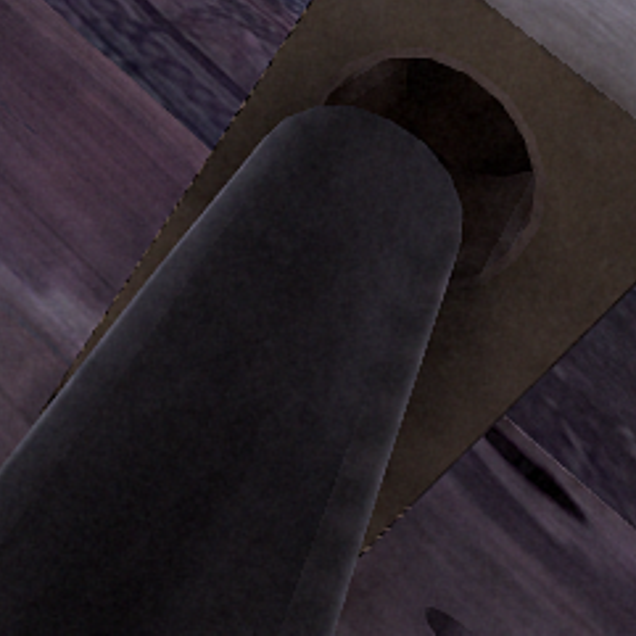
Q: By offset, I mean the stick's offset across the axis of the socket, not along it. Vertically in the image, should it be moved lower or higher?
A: Higher
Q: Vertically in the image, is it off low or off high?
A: Low
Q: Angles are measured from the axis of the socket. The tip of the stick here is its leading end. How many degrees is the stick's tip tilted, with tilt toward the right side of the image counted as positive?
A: -4°
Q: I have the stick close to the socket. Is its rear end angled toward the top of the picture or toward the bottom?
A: Bottom
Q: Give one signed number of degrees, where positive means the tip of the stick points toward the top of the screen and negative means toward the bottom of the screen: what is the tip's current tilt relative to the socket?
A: 12
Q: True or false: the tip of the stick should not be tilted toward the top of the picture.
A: True
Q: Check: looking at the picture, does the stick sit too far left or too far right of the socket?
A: Too far left
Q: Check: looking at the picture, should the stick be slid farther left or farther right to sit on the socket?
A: Farther right
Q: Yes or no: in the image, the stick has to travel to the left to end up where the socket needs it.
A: No
